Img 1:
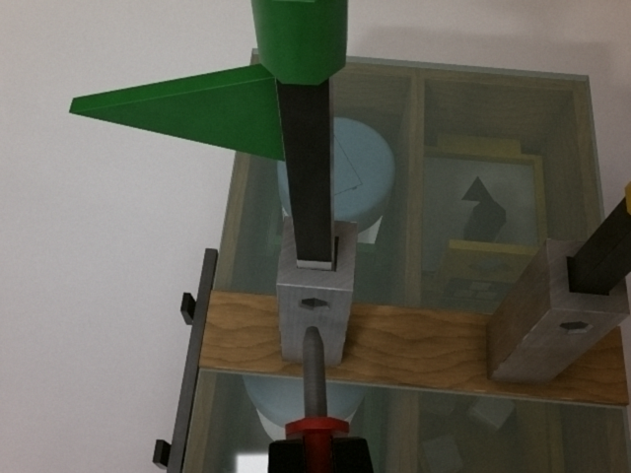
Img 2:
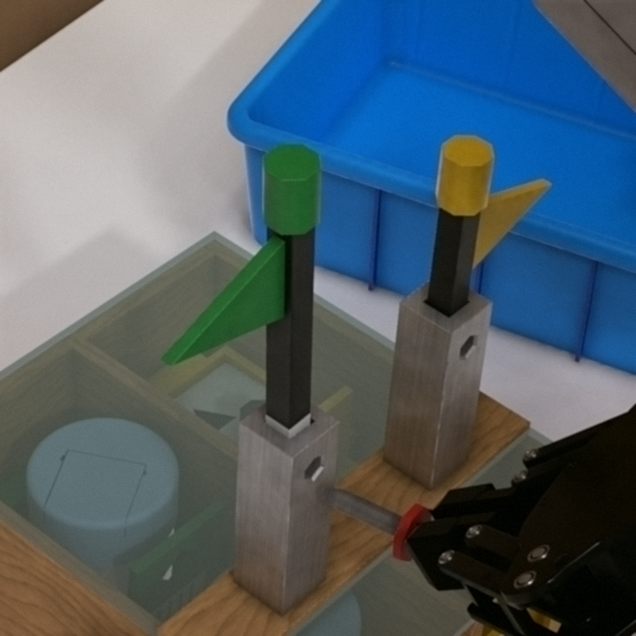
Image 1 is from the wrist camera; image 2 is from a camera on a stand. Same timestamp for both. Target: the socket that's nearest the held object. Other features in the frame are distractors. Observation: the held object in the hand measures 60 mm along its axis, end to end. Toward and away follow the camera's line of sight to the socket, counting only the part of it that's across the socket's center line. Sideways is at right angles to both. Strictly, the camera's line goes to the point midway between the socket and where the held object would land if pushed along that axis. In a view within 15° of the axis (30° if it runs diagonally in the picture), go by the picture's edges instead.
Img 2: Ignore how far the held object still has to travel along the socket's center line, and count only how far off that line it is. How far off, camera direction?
5 mm too far from the camera.
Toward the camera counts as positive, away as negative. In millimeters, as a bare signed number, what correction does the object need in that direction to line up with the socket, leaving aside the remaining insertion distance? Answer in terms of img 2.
5
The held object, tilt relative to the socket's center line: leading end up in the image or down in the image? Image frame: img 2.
Down
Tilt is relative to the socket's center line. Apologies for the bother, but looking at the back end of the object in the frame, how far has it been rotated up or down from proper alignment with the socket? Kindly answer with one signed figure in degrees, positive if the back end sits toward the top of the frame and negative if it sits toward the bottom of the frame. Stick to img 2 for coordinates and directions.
+9°
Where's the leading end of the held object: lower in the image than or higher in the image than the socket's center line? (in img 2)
Lower
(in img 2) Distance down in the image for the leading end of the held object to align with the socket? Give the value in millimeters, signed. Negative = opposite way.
-4
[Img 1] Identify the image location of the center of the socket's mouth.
[314, 304]
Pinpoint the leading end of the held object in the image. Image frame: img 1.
[311, 328]
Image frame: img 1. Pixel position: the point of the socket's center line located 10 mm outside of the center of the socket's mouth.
[310, 339]
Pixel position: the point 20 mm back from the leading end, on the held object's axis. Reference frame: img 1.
[315, 399]
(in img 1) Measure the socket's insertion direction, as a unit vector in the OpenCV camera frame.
[0.09, -0.89, 0.45]
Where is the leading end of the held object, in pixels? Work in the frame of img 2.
[325, 492]
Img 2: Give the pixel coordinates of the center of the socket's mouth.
[314, 469]
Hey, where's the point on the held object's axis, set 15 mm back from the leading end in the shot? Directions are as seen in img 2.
[370, 513]
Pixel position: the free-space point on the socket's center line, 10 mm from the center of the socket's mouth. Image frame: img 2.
[341, 487]
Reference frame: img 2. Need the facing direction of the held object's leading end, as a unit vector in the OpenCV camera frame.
[-0.83, -0.35, 0.43]
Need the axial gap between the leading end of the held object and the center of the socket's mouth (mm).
5
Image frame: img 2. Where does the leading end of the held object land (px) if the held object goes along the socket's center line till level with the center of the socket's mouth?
[312, 484]
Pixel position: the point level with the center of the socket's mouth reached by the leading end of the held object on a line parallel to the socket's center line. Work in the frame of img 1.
[313, 312]
